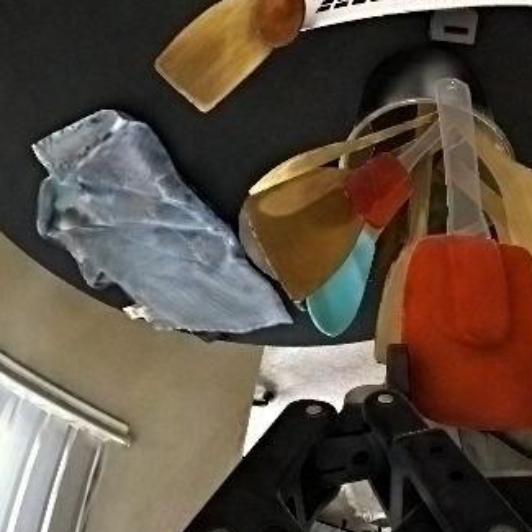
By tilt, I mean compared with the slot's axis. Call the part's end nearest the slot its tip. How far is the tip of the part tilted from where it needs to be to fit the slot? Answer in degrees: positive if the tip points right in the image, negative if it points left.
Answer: +2°
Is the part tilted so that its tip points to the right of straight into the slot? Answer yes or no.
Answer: yes
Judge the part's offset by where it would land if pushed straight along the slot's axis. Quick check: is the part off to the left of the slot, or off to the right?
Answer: It's off to the left.
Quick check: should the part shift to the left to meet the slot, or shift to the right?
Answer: It should shift to the right.
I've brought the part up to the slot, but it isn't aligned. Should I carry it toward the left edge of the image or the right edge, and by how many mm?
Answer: The right edge, 16 mm
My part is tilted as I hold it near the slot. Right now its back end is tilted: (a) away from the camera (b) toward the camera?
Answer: a
